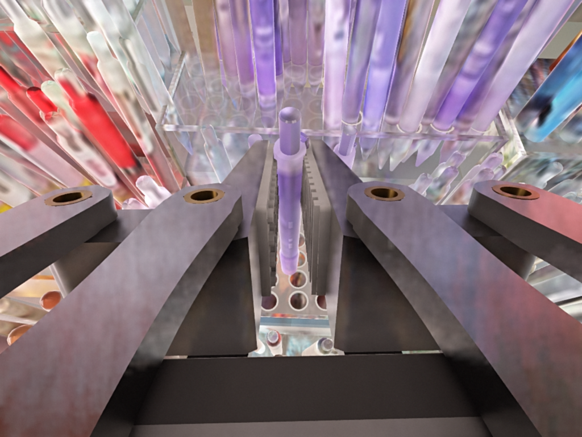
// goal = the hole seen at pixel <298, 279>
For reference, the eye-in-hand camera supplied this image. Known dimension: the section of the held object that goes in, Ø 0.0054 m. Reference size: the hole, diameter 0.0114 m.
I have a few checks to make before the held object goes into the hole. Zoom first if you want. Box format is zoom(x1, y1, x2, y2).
zoom(260, 240, 360, 340)
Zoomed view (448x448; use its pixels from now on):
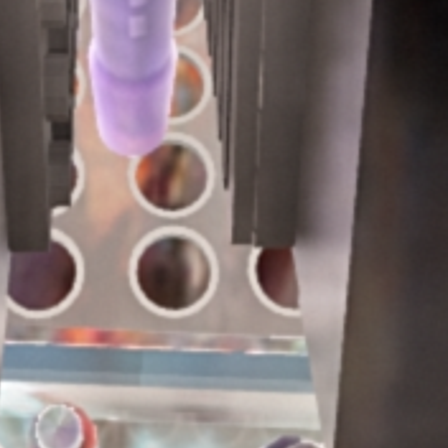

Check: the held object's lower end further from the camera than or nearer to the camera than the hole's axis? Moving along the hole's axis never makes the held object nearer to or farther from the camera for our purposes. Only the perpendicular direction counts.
further

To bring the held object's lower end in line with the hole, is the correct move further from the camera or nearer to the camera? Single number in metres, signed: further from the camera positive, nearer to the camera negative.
-0.002

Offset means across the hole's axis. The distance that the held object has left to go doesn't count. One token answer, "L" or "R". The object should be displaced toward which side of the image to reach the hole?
R

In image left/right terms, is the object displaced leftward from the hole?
Yes

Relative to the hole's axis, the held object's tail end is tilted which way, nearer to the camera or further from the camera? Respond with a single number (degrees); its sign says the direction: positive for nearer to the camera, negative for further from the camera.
-0.4

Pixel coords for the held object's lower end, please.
(132, 153)

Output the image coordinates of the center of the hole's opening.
(171, 174)

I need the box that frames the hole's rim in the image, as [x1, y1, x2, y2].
[134, 138, 207, 210]

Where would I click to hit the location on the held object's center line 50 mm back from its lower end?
(132, 37)

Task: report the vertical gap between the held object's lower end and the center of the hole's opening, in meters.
0.002 m

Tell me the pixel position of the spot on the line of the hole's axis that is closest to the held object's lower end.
(171, 171)

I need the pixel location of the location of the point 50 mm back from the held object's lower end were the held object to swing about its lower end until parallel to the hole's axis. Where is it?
(134, 40)

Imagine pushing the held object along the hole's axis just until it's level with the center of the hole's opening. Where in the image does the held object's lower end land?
(132, 156)
